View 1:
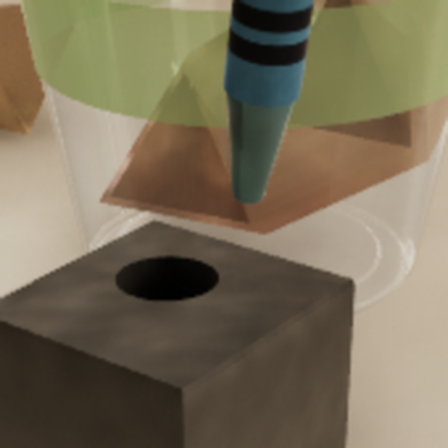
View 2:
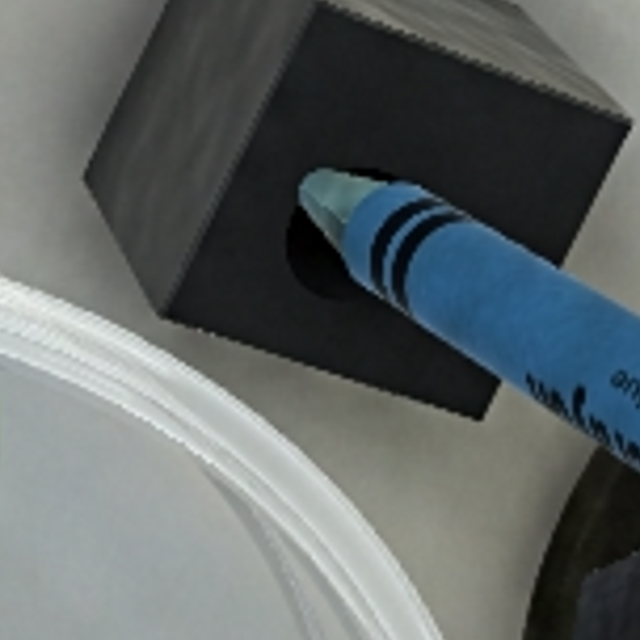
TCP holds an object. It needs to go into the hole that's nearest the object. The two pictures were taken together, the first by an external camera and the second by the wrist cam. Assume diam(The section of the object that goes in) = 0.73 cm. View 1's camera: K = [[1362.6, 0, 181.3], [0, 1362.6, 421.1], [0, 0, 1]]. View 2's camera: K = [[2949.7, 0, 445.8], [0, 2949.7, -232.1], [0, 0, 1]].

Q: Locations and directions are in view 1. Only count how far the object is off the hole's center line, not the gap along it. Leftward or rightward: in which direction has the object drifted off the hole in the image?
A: Rightward

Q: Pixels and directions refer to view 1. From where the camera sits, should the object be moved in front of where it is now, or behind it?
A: in front

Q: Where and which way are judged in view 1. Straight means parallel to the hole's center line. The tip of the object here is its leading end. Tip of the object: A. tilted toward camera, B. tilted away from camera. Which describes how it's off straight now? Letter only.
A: B

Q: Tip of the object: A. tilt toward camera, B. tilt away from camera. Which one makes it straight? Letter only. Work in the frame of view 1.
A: A

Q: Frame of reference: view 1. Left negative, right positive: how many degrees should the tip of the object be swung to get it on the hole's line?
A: 6°
